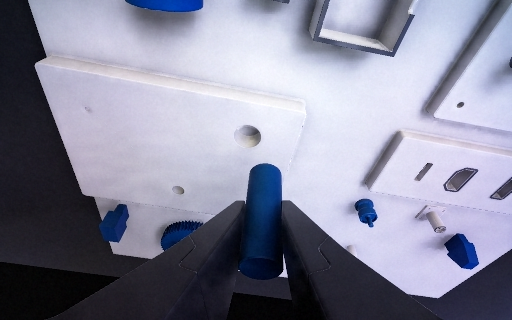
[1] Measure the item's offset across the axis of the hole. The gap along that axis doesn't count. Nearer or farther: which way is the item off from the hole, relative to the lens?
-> Nearer
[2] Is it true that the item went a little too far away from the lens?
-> No
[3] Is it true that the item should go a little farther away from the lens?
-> Yes
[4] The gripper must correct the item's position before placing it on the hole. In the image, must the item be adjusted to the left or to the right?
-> To the left
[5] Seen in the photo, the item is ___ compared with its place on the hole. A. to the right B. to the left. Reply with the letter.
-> A
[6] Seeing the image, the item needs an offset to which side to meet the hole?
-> The left
